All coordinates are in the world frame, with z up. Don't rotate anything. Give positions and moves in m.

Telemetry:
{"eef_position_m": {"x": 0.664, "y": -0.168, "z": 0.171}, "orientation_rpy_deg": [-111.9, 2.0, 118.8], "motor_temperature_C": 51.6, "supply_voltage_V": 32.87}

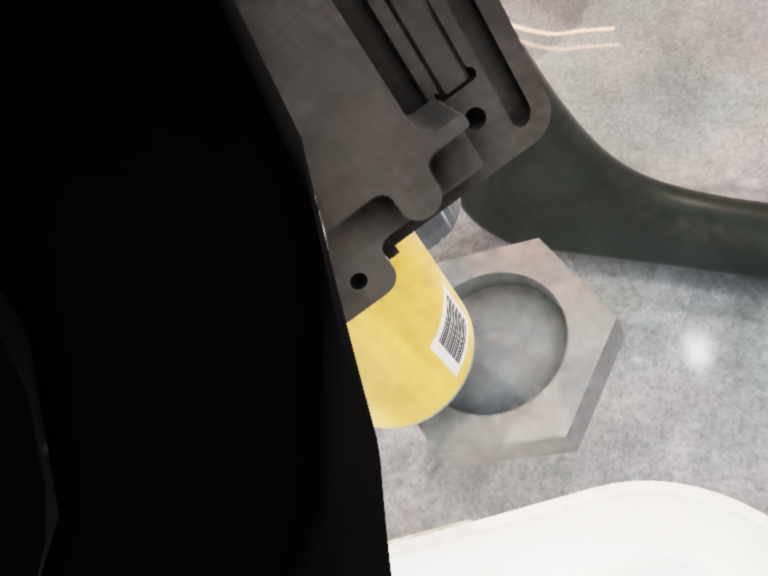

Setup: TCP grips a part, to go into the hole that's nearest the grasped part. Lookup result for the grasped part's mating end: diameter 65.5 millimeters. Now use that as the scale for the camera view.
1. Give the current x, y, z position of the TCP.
{"x": 0.664, "y": -0.168, "z": 0.171}

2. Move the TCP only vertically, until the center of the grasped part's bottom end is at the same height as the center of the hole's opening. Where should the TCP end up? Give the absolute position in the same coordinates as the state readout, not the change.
{"x": 0.664, "y": -0.168, "z": 0.142}
